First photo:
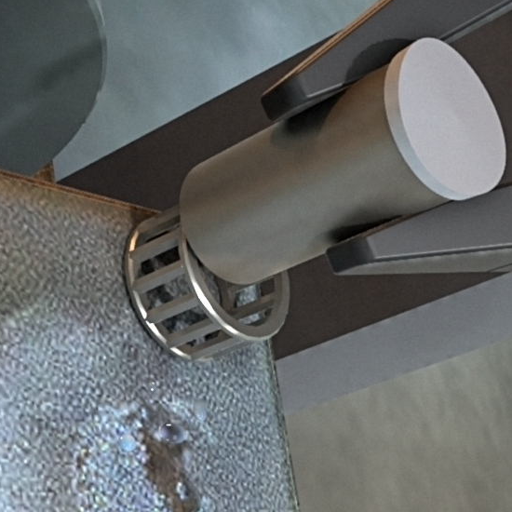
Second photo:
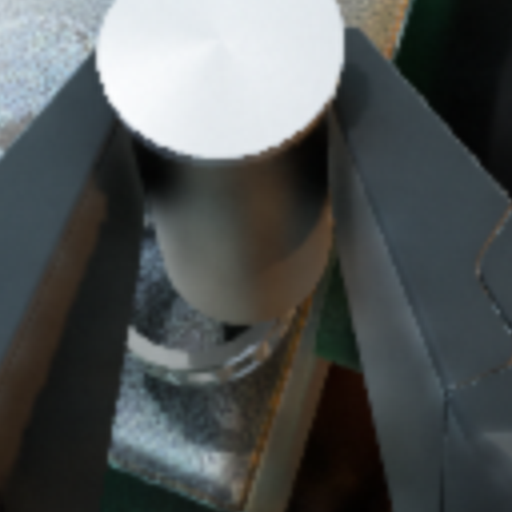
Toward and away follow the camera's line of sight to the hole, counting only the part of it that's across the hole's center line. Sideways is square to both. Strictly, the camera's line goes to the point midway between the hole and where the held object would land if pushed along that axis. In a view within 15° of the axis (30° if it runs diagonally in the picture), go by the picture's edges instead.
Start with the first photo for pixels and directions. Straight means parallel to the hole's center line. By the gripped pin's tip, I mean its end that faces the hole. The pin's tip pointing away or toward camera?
away
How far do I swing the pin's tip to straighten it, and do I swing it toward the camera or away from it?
8°, toward the camera
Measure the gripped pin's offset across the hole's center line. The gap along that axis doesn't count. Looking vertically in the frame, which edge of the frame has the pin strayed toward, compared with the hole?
The top edge
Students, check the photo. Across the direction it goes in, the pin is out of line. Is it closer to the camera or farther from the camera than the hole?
Closer
